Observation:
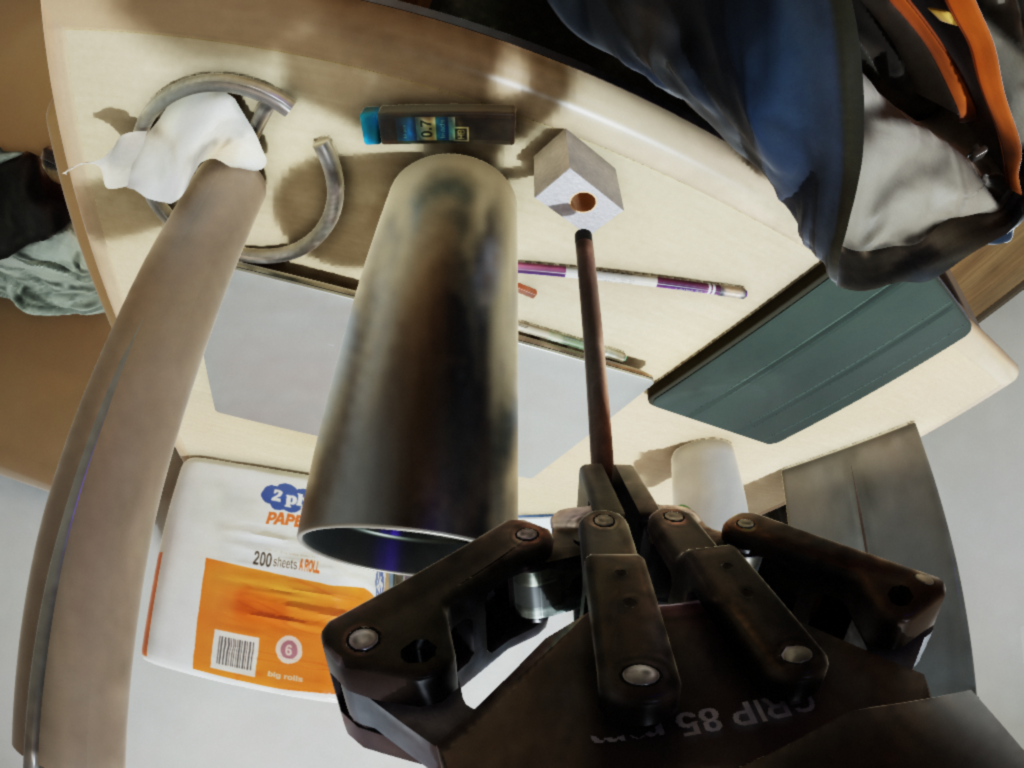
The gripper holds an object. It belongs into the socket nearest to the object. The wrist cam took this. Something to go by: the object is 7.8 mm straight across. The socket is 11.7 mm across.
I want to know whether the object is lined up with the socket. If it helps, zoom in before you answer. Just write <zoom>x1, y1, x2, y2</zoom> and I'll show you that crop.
<zoom>530, 180, 650, 300</zoom>
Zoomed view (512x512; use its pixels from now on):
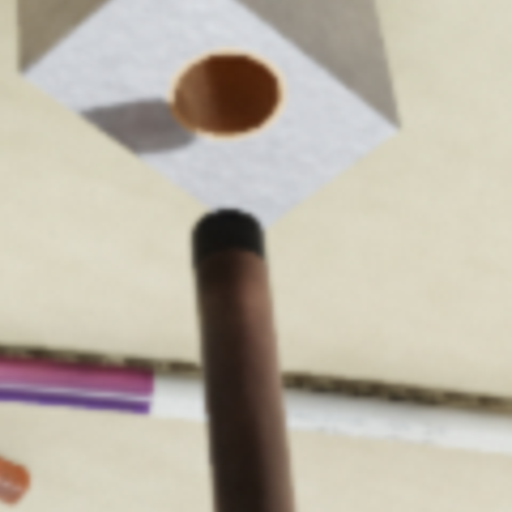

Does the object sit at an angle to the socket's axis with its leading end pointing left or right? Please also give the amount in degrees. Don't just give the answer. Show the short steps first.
Leading end at (226, 229)
30 mm back along its center line: (248, 449)
If it were straight, that would be at (246, 437)
The difference has a component of 1.5 px right
At about 10.35 px/mm, that's 1.5 / 10.35 = 0.1 mm
Its back end leans asin(0.1 / 30) = 0° that way
Answer: 0 degrees

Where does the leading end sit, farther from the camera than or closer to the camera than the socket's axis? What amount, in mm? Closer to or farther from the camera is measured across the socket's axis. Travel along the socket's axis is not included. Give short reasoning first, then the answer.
Leading end at (226, 229), socket at (227, 95)
Gap along the axis ≈ 18.1 mm
Pushed straight in, it lands at (215, 122)
Its miss has a component of 25.7 px farther from the camera
Scale that way ≈ 6.96 px/mm
Offset = 25.7 / 6.96 = 3.7 mm
Answer: 3.7 mm farther

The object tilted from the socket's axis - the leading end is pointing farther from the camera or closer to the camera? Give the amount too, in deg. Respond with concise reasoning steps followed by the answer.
If it were straight, the object would be seen about 42° from end-on
It's seen about 45° from end-on
Its back end leans 45 - 42 = 3° farther from the camera, so its leading end points closer to the camera
Answer: 3 degrees closer

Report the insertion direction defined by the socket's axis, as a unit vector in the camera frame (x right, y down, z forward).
[0.03, -0.85, 0.52]

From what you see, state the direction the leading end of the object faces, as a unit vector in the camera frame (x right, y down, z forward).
[0.01, -0.88, 0.47]

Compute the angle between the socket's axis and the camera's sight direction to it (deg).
39

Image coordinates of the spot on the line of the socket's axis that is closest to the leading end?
(239, 202)
